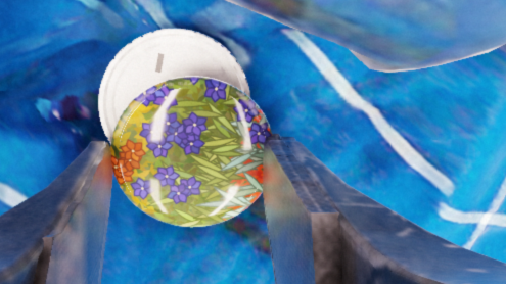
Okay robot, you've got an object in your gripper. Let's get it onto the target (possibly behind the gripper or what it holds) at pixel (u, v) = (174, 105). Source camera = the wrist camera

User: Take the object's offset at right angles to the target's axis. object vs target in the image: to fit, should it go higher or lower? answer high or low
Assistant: high
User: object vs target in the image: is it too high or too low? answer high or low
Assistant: low
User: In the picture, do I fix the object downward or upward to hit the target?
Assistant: Fix it upward in the picture.
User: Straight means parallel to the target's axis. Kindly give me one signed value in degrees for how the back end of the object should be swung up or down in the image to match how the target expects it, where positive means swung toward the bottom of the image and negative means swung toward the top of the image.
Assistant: -9.3°
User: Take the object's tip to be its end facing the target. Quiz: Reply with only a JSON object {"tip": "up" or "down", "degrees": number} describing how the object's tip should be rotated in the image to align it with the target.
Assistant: {"tip": "down", "degrees": 9.3}
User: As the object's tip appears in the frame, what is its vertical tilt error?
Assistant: Tip tilted up
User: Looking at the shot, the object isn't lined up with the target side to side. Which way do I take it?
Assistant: Left
